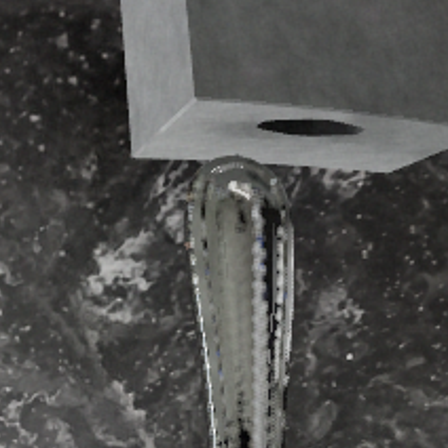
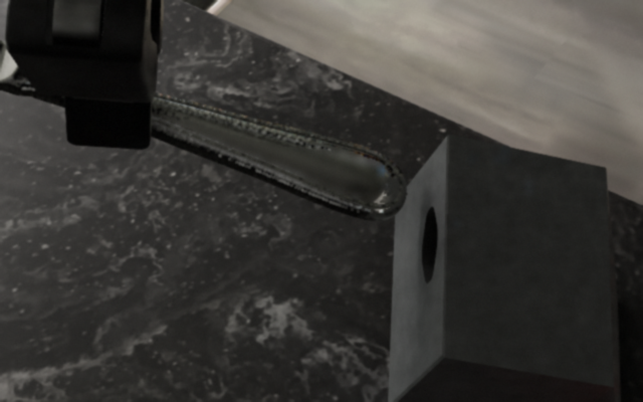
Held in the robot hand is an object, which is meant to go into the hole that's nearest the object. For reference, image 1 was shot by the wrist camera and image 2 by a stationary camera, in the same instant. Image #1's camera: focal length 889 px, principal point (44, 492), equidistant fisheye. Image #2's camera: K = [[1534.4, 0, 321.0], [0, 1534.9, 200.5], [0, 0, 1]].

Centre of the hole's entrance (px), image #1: (311, 127)
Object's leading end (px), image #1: (234, 157)
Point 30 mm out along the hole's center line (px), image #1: (323, 272)
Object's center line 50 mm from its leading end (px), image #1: (246, 405)
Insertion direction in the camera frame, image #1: [-0.05, -0.99, -0.11]
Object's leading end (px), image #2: (404, 196)
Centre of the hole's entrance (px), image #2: (429, 244)
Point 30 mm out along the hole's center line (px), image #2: (326, 224)
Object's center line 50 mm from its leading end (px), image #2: (241, 143)
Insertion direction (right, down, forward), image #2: [0.95, 0.19, 0.24]
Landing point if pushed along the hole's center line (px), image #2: (425, 200)
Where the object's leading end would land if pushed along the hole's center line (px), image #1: (232, 127)
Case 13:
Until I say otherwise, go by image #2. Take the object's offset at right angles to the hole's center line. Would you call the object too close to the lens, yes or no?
No
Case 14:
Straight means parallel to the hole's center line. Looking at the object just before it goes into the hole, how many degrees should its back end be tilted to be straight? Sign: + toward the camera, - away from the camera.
-4.2°
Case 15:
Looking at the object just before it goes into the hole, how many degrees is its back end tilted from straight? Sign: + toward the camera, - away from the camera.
+4.2°
